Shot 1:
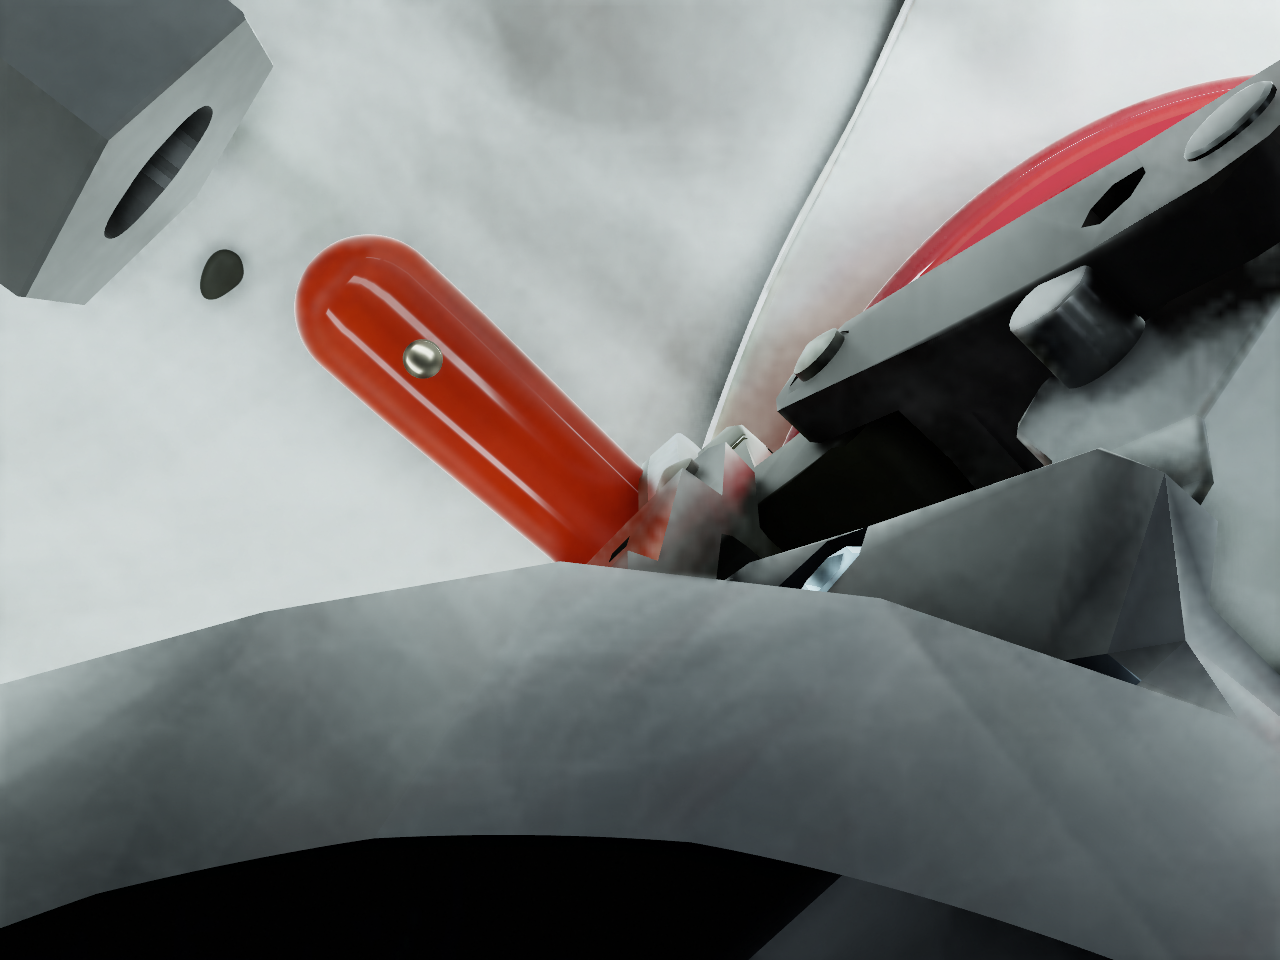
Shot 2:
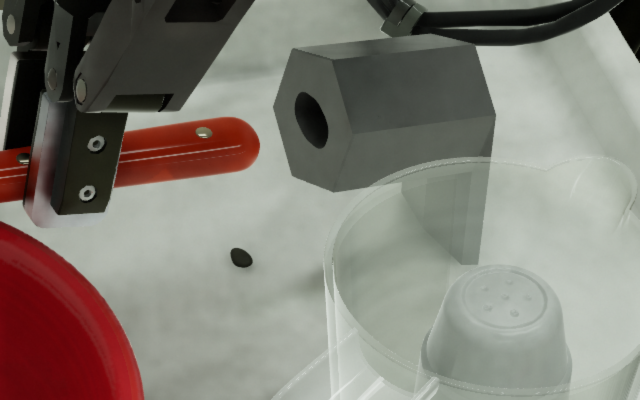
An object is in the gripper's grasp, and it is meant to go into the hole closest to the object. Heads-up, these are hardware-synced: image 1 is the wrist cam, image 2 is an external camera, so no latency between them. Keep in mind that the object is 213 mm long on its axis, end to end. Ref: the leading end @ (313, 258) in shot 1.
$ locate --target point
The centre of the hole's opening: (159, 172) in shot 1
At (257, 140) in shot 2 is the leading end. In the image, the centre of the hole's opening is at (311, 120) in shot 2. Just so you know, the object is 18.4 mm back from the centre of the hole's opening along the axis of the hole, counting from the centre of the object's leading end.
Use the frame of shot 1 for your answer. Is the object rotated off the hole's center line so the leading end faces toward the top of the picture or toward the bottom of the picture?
up
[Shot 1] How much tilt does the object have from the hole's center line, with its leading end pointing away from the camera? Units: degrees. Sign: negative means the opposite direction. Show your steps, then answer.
If it were straight, the object would be seen about 83° from end-on
It's seen about 88° from end-on
Its tail end leans 88 - 83 = 5° further from the camera, so its leading end points nearer to the camera
=> -5
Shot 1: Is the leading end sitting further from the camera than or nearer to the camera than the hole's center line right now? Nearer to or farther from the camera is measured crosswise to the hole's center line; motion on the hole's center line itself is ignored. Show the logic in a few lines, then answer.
Shot 1: leading end at (313, 258), hole at (159, 172)
Shot 2: leading end at (257, 140), hole at (311, 120)
Let g be the gap along the axis, d the offset away from shot 1's camera, and s the offset downward in shot 1
s ≈ -3.1 mm
In shot 1 it looks 18.3 mm out along the axis: 0.97 g + 0.24 d = 18.3
In shot 2 it looks 3.6 mm across the axis (down is positive): 0.71 d - 0.71 s = 3.6
Solving: g = 18.4 mm, d = 2.0 mm
=> further
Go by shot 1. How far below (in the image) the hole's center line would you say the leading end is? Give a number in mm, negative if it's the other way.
-3.1
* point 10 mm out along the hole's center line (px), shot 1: (234, 230)
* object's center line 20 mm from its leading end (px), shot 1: (443, 375)
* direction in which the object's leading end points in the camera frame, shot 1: [-0.70, -0.65, -0.28]
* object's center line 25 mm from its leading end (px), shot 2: (171, 152)
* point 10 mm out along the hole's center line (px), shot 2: (280, 124)
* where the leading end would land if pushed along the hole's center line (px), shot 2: (314, 132)
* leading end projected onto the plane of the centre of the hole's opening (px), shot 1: (180, 154)
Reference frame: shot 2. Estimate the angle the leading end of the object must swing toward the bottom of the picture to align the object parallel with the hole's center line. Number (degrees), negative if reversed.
1
